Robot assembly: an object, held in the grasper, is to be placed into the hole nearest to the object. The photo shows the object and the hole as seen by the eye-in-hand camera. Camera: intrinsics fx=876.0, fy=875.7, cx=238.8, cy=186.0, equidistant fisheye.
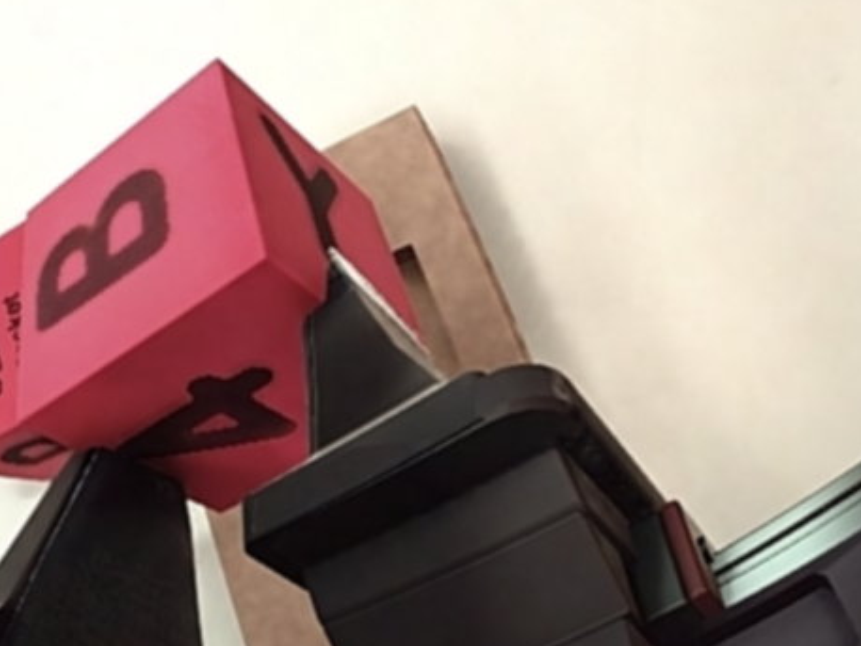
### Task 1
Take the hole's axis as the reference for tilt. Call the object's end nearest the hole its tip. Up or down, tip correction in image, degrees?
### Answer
Up 8°
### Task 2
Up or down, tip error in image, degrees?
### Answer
Down 8°
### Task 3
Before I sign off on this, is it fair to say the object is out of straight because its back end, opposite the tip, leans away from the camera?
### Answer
Yes
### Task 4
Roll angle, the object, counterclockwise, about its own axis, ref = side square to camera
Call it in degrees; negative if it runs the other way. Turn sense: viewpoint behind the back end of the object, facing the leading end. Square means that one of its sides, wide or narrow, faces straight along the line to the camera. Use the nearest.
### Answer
-33
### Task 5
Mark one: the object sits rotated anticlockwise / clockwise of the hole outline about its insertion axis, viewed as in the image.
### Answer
anticlockwise
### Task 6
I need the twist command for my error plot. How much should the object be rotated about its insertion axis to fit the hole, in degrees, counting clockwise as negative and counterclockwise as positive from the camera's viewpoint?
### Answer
-4°
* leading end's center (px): (300,353)
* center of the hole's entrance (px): (345,394)
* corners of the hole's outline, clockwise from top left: (211,333), (411,242), (497,459), (275,543)
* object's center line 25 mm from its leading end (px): (218,298)
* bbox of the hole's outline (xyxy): [211, 242, 497, 543]
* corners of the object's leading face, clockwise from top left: (193,321), (373,199), (444,393), (220,515)
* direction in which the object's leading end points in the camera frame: [0.64, 0.52, 0.57]
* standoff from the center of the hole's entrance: 35.4 mm
